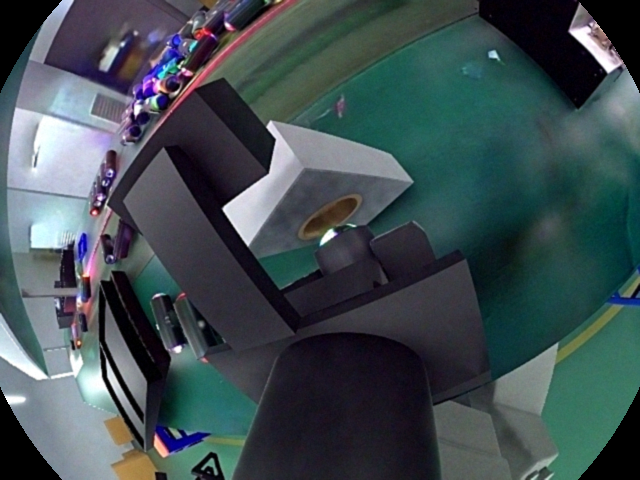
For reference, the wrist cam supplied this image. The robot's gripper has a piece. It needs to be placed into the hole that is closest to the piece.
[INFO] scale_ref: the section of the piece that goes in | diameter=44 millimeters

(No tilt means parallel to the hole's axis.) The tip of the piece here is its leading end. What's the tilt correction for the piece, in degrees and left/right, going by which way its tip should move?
4° left
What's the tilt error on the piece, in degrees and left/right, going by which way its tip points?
4° right
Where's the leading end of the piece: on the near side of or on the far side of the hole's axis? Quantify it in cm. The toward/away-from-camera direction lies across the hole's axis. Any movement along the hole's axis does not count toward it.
Can't tell exactly from this view: somewhere between 0.2 cm to the near side and 0.8 cm to the far side. I'd look again from closer, or from another side.
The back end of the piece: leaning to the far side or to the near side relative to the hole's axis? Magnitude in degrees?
Near side, 1 degree
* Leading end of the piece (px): x=334, y=229
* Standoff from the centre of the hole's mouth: 0.7 cm
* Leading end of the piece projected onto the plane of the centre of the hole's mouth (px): x=329, y=221
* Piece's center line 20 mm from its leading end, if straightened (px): x=349, y=252
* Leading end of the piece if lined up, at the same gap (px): x=336, y=226
